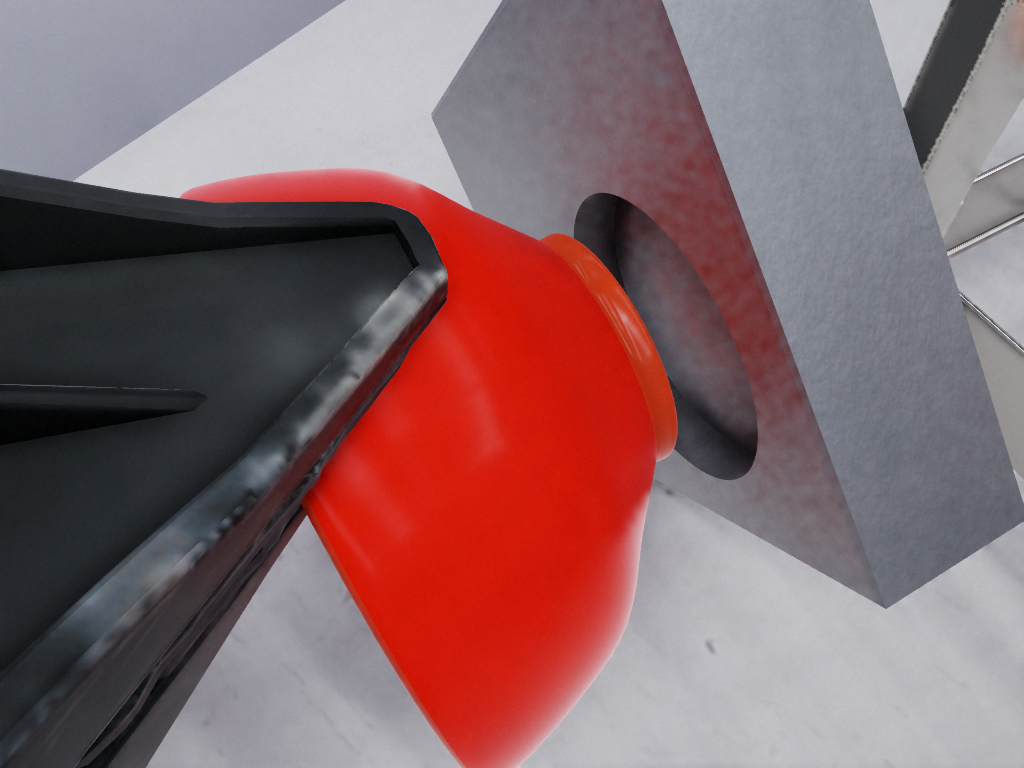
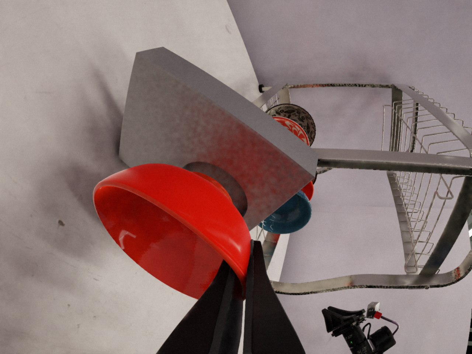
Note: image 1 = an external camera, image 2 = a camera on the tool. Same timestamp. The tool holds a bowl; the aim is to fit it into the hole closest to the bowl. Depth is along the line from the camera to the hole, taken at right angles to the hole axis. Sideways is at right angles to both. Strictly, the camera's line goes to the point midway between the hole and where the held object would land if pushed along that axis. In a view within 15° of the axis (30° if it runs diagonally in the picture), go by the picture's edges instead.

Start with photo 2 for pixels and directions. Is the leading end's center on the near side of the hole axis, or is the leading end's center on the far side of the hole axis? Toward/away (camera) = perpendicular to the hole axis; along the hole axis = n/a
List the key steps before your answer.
Photo 2: leading end at (203, 197), hole at (210, 195)
Photo 1: leading end at (606, 346), hole at (654, 341)
Let g be the gap along the axis, d the offset away from photo 2's camera, and s the offset to the right in photo 2
s ≈ -3.0 mm
In photo 2 it looks 4.8 mm out along the axis: 0.78 g + 0.63 d + 0.01 s = 4.8
In photo 1 it looks -3.5 mm across the axis (down is positive): 0.96 d + 0.28 s = -3.5
Solving: g = 8.4 mm, d = -2.8 mm
So: Near side

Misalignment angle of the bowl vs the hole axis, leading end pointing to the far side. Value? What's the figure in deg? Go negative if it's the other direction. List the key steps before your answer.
If it were straight, the bowl would be seen about 53° from end-on
It's seen about 53° from end-on
Its back end leans 53 - 53 = 0°
So: 0

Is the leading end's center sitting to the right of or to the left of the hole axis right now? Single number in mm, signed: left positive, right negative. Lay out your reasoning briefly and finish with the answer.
Leading end at (203, 197), hole at (210, 195)
Gap along the axis ≈ 8.4 mm
Pushed straight in, it lands at (208, 191)
Its miss has a component of 3.8 px left
Scale that way ≈ 1.27 px/mm
Offset = 3.8 / 1.27 = 3.0 mm
So: 3.0

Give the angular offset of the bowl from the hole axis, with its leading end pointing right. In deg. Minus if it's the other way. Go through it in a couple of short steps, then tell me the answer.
Leading end at (203, 197)
50 mm back along its center line: (166, 248)
If it were straight, that would be at (166, 247)
The difference has a component of 0.5 px right
At about 1.6 px/mm, that's 0.5 / 1.6 = 0.3 mm
Its back end leans asin(0.3 / 50) = 0° that way
So: 0
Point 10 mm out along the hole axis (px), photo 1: (611, 363)
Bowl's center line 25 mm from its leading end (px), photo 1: (496, 403)
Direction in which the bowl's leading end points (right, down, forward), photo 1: [0.87, -0.45, 0.18]
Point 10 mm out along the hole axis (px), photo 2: (204, 203)
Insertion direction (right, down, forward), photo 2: [0.39, -0.57, 0.73]
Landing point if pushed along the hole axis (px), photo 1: (642, 327)
